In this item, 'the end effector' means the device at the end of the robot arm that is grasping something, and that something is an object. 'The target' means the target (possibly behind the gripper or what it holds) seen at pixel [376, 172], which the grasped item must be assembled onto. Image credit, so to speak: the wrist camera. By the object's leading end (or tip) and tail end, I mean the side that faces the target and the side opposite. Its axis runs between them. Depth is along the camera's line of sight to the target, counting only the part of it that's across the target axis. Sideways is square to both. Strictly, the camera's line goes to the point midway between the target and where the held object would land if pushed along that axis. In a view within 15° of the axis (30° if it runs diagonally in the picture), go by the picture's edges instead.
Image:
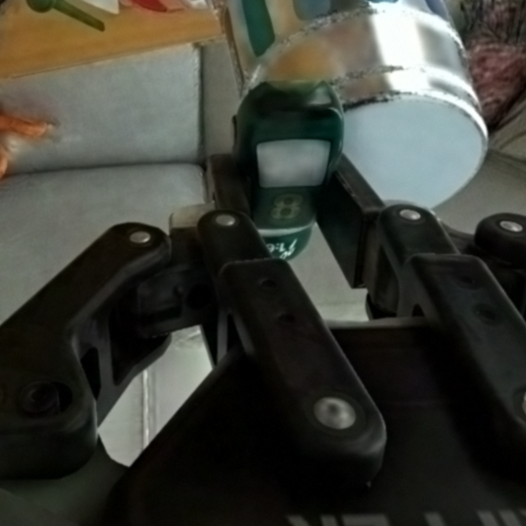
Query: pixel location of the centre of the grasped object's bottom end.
(271, 168)

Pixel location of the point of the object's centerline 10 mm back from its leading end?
(276, 196)

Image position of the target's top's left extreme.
(272, 197)

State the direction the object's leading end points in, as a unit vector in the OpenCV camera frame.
[-0.03, -0.77, 0.64]

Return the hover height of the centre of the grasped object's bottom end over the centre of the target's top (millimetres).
4

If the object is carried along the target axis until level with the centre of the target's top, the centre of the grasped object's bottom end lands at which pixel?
(269, 157)

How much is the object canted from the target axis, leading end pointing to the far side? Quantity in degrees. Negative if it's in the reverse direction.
-1

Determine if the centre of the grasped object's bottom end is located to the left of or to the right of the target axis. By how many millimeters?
29 mm left

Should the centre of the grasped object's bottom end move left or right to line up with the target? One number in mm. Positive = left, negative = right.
-29

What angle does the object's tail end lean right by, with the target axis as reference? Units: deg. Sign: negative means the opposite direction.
0

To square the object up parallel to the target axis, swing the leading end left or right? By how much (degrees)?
0 deg

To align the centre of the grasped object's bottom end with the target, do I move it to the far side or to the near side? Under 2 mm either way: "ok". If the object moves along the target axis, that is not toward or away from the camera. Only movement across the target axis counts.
far side

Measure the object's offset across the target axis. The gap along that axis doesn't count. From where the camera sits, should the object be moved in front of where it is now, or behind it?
behind

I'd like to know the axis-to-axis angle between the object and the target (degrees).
1
